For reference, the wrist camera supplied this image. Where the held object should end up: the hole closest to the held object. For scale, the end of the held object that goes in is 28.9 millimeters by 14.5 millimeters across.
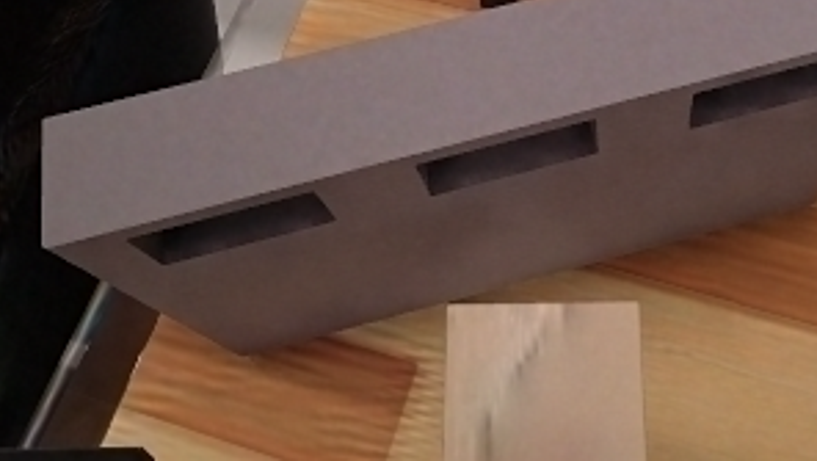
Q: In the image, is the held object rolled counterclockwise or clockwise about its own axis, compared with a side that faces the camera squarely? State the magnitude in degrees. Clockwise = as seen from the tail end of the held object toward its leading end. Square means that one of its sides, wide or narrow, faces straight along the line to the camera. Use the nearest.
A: 1° counterclockwise
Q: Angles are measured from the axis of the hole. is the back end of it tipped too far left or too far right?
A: left
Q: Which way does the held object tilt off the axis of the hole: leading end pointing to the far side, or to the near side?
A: near side
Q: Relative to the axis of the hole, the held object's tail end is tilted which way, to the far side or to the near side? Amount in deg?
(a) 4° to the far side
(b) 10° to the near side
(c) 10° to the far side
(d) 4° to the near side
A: a
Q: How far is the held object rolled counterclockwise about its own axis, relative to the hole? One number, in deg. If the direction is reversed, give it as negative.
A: -2
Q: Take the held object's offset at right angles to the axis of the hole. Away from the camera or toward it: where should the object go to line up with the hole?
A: Away from it
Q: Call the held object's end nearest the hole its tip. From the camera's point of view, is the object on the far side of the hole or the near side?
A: The near side
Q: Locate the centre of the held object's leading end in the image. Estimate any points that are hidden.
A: (544, 308)
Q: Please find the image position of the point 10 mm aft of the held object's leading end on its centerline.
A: (544, 377)
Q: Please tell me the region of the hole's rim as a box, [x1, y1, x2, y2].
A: [414, 118, 598, 196]
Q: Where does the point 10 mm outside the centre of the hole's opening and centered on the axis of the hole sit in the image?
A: (524, 214)
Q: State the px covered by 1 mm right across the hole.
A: 5.8
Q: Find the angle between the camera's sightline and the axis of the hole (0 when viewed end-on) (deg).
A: 69
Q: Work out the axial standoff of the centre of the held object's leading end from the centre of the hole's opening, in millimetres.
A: 26
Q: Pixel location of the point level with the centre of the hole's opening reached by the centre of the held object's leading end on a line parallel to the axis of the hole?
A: (506, 151)
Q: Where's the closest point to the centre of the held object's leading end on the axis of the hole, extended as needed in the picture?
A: (547, 313)
